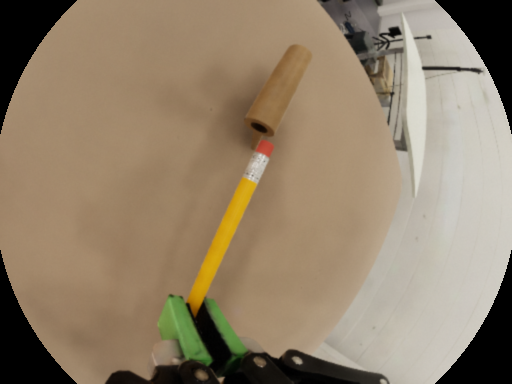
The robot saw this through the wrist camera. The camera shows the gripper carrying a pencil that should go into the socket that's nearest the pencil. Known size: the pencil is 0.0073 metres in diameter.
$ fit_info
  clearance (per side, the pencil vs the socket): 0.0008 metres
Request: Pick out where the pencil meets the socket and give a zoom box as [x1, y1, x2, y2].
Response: [220, 100, 330, 210]
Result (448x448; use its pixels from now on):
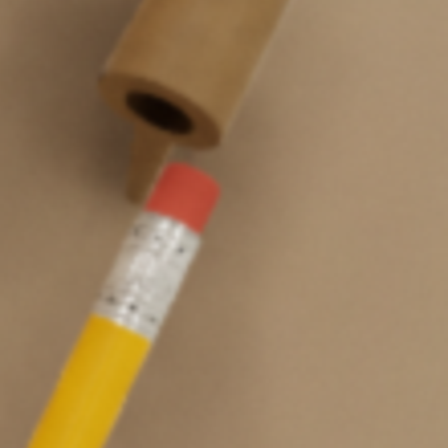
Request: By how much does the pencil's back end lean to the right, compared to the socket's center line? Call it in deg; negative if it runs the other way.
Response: 0
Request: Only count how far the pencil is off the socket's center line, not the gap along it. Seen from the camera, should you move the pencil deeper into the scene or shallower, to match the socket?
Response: Deeper
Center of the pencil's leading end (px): [194, 176]
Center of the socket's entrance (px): [159, 113]
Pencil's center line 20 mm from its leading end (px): [114, 343]
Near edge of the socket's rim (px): [164, 99]
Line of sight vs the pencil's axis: 71°
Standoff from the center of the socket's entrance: 6.3 mm
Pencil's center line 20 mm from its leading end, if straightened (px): [113, 342]
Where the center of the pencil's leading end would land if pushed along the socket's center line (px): [217, 128]
